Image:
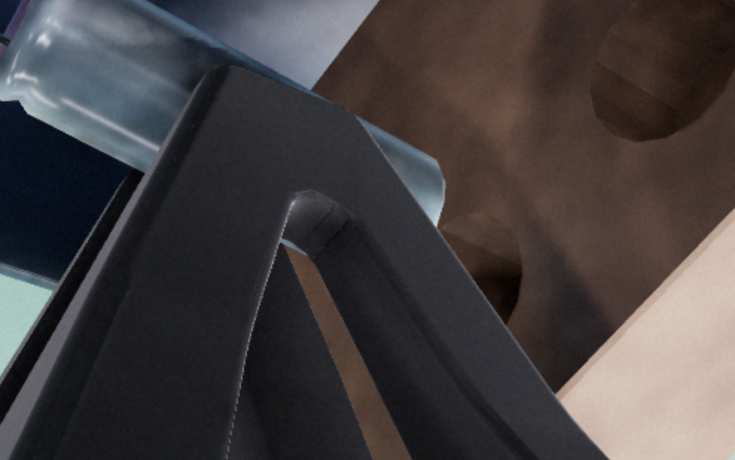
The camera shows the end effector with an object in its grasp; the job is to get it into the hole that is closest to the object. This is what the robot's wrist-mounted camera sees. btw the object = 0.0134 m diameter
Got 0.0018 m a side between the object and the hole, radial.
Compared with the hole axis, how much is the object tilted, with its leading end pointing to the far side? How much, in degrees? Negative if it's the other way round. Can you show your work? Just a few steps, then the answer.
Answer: If it were straight, the object would be seen about 52° from end-on
It's seen about 66° from end-on
Its back end leans 66 - 52 = 14° to the far side, so its leading end points to the near side
Answer: -14
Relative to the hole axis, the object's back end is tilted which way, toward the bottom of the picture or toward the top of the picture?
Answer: up
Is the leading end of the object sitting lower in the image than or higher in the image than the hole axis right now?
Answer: higher
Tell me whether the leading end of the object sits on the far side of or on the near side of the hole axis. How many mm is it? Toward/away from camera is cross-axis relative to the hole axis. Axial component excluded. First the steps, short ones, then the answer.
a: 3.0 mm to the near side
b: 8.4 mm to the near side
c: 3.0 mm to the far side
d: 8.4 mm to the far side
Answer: Leading end at (405, 225), hole at (459, 288)
Gap along the axis ≈ 16.6 mm
Pushed straight in, it lands at (525, 279)
Its miss has a component of 56.7 px to the near side
Scale that way ≈ 6.79 px/mm
Offset = 56.7 / 6.79 = 8.4 mm
Answer: b
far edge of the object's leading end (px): (379, 215)
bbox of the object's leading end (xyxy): [365, 161, 449, 290]
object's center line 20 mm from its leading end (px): (223, 128)
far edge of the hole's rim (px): (411, 266)
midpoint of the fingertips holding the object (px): (237, 147)
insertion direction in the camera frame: [0.79, 0.36, 0.49]
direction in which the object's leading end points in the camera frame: [0.85, 0.45, 0.26]
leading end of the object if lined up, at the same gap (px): (342, 238)
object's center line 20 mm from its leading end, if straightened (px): (237, 148)
